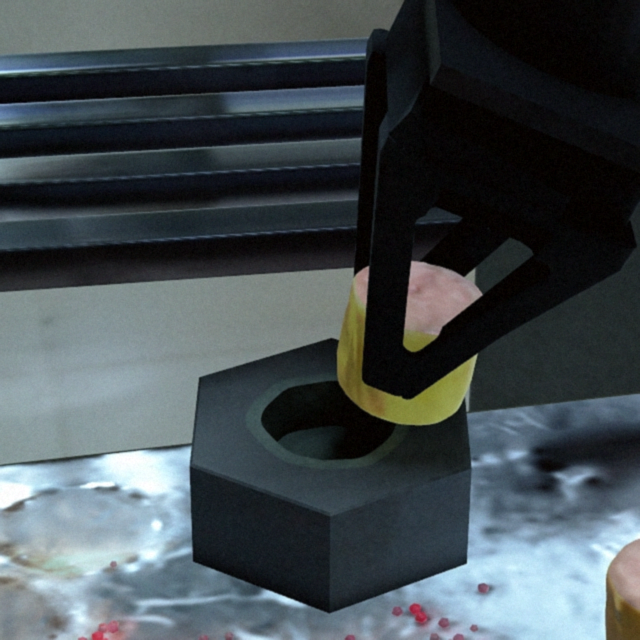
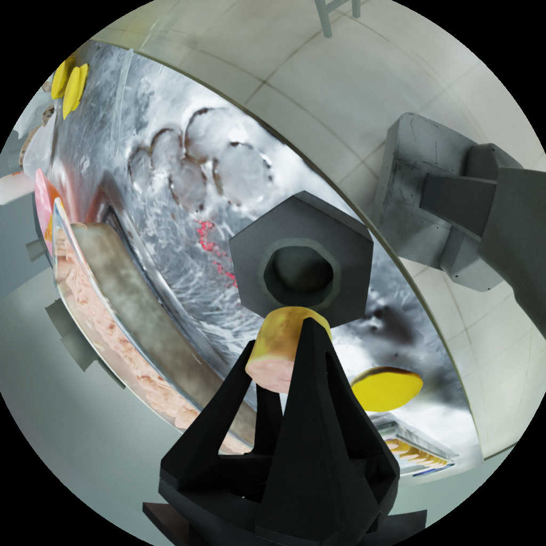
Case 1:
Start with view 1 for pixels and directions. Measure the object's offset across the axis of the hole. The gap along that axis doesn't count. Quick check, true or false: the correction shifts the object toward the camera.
False

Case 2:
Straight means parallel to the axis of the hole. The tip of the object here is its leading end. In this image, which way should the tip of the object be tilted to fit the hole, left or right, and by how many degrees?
Right, 10 degrees

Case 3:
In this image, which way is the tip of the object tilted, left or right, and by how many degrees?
Left, 10 degrees

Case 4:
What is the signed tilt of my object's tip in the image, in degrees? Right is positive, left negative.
-10°

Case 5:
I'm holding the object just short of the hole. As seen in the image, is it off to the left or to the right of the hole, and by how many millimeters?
To the right, 19 mm

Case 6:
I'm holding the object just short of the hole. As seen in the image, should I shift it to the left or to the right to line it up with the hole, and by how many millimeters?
To the left, 19 mm
